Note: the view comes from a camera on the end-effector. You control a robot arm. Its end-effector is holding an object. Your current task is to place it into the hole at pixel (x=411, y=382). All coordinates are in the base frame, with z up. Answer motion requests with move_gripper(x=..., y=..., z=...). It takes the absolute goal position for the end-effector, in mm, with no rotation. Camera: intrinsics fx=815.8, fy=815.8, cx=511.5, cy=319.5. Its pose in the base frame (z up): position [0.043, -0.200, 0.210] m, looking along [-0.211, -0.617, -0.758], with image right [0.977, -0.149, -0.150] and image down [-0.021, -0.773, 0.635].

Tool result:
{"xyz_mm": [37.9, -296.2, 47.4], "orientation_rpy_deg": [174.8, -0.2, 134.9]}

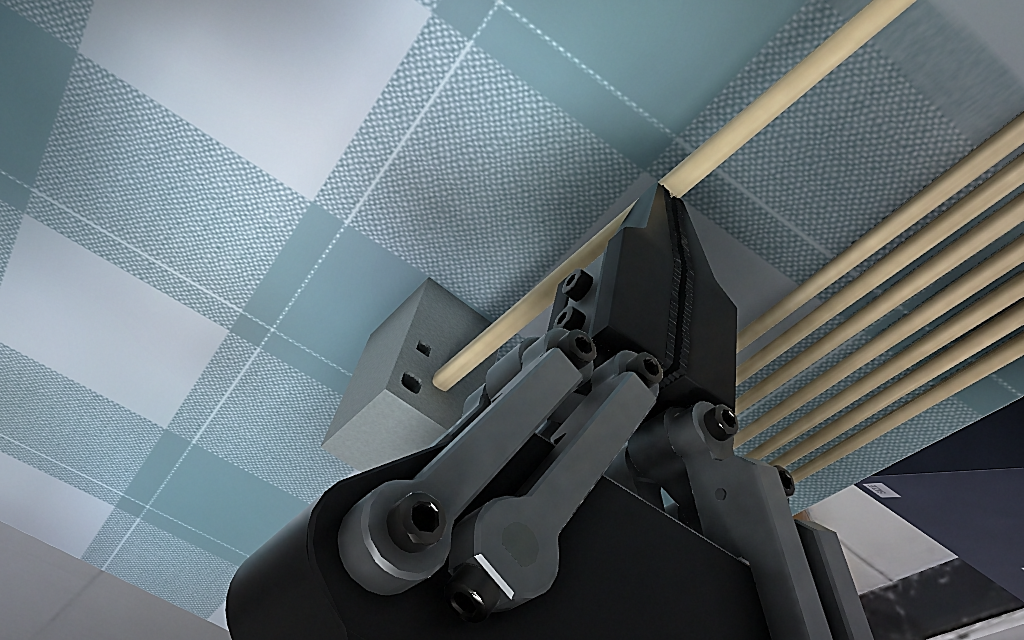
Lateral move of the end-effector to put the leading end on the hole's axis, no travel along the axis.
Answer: move_gripper(x=32.5, y=-290.1, z=52.8)
